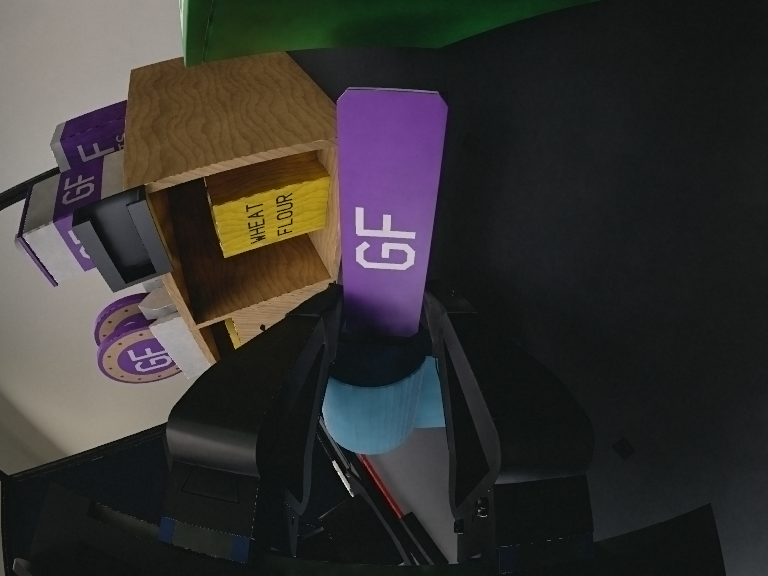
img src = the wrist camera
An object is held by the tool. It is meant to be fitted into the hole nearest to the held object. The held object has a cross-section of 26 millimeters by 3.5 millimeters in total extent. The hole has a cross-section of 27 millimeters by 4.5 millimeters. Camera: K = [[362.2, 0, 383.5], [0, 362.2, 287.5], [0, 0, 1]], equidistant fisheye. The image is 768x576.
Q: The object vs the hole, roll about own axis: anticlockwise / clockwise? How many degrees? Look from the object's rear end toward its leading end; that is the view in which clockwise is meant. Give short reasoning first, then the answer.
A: Across its leading end, its midline runs from (349, 330) to (413, 333)
Matched to the hole, that would run from (349, 330) to (413, 333)
So it's rolled about 0°
So: 0°
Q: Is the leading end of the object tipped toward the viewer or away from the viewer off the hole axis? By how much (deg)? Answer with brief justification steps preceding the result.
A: If it were straight, the object would be seen about 43° from end-on
It's seen about 41° from end-on
Its rear end leans 43 - 41 = 2° toward the viewer, so its leading end points away from the viewer
So: Away, 2°
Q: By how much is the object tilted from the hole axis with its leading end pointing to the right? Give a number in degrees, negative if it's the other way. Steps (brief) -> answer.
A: Leading end at (381, 332)
50 mm back along its center line: (387, 212)
If it were straight, that would be at (385, 208)
The difference has a component of 1.8 px to the right
At about 3.61 px/mm, that's 1.8 / 3.61 = 0.5 mm
Its rear end leans asin(0.5 / 50) = 1° that way, so its leading end points to the left
So: -1
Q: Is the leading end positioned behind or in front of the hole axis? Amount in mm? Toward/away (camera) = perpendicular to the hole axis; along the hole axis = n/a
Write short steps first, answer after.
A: Leading end at (381, 332), hole at (369, 339)
Gap along the axis ≈ 1.2 mm
Pushed straight in, it lands at (381, 334)
Its miss has a component of 5.0 px away from the viewer
Scale that way ≈ 2.01 px/mm
Offset = 5.0 / 2.01 = 2.5 mm
So: Behind, 2.5 mm
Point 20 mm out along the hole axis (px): (369, 297)
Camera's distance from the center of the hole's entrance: 13.2 cm
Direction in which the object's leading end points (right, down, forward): [-0.04, 0.74, 0.67]
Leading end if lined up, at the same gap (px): (369, 337)
